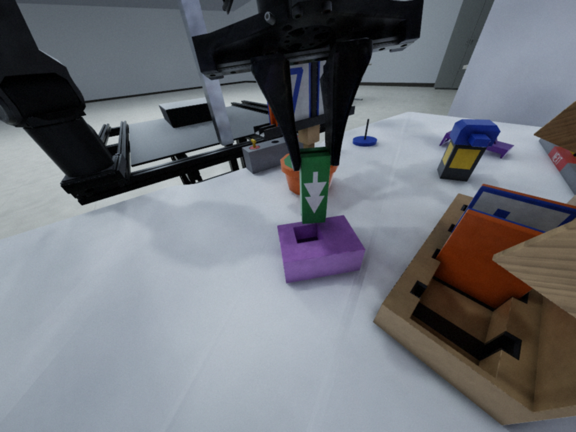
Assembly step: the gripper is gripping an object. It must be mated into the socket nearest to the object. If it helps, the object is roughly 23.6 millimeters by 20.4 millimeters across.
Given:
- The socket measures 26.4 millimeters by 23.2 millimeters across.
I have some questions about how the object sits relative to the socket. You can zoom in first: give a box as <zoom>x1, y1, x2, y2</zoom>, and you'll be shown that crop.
<zoom>240, 140, 370, 270</zoom>
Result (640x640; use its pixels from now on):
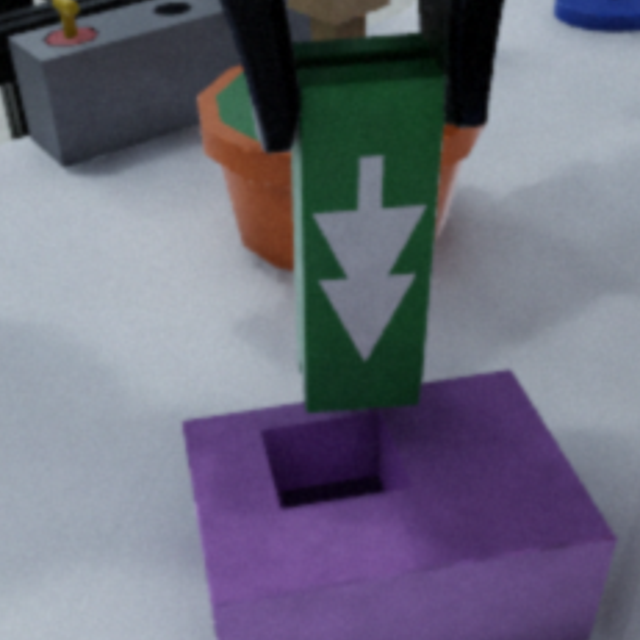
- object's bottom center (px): (356, 380)
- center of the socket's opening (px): (333, 457)
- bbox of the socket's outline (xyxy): [260, 411, 413, 509]
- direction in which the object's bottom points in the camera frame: [0.06, 0.77, 0.63]
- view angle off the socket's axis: 45.8°
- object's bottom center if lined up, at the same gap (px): (333, 434)
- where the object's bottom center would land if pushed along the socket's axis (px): (356, 403)
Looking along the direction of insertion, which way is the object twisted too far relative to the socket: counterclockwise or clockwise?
clockwise
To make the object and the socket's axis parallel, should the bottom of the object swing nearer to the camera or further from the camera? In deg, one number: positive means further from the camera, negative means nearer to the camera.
-0.2
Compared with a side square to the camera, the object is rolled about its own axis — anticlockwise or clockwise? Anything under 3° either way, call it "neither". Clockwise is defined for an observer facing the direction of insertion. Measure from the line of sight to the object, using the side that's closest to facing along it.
anticlockwise
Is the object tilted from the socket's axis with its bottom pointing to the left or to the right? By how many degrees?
0.6° left
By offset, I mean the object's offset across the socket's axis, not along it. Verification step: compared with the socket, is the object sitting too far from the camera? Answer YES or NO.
YES
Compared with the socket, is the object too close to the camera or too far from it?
Too far
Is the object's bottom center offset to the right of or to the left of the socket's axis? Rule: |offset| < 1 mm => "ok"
right
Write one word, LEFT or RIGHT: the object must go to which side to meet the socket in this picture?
LEFT
